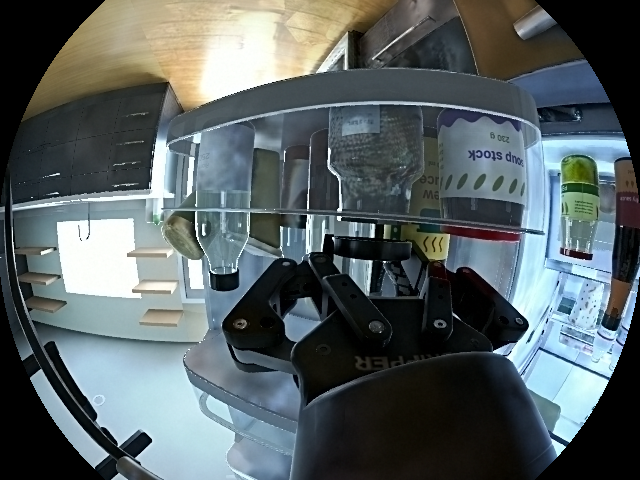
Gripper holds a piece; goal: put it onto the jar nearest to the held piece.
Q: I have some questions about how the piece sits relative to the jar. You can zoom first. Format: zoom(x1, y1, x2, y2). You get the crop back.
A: zoom(300, 140, 450, 290)
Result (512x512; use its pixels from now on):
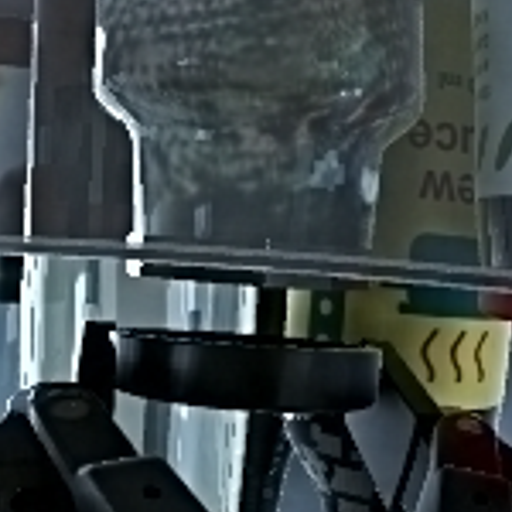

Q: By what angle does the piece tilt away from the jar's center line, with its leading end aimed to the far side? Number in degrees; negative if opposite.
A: 5
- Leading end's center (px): (245, 338)
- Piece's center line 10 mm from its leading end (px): (241, 384)
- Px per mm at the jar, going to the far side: 0.2
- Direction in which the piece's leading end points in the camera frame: [0.06, -1.00, -0.06]
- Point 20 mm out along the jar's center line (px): (242, 373)
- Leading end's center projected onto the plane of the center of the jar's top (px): (249, 280)
